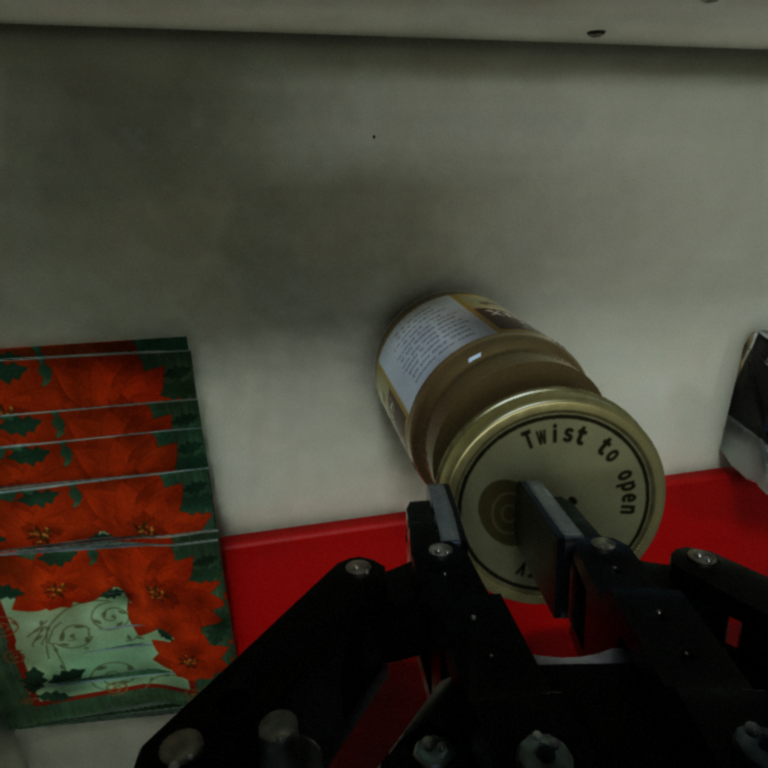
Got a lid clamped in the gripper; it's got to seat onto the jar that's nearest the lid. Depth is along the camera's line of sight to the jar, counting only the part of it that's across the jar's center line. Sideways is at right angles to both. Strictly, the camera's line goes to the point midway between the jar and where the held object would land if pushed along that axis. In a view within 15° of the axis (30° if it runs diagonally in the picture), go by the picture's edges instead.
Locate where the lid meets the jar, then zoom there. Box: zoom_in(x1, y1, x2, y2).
zoom_in(360, 310, 710, 660)
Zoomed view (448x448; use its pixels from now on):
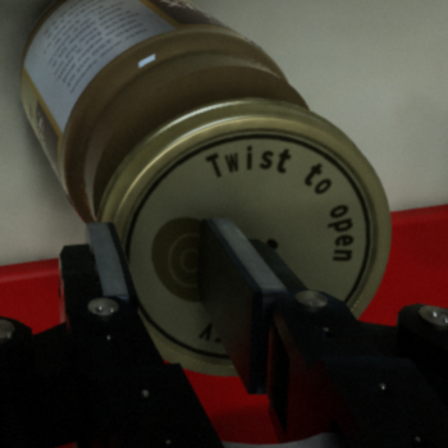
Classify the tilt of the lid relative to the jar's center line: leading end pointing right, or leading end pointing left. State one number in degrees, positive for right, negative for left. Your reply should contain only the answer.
2
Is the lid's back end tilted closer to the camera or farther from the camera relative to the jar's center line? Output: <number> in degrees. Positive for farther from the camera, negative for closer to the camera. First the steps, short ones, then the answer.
If it were straight, the lid would be seen about 46° from end-on
It's seen about 32° from end-on
Its back end leans 46 - 32 = 14° closer to the camera, so its leading end points farther from the camera
Answer: -14
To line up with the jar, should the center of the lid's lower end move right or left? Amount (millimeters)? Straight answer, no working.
4.3 mm right
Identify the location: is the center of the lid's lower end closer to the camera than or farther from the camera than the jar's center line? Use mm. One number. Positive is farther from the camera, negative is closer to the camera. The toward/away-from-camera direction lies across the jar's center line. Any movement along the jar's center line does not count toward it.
4.9
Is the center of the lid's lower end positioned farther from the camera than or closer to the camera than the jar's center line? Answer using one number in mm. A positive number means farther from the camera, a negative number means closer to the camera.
4.9
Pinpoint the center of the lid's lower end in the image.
(236, 235)
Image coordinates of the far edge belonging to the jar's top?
(265, 245)
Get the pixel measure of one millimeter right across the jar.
3.7
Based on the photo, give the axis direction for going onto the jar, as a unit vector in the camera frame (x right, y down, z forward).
[-0.22, -0.40, 0.89]
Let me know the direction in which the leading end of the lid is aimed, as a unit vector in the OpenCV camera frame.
[-0.04, -0.25, 0.97]
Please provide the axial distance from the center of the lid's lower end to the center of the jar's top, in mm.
18.0
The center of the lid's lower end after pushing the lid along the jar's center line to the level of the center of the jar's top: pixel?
(205, 198)
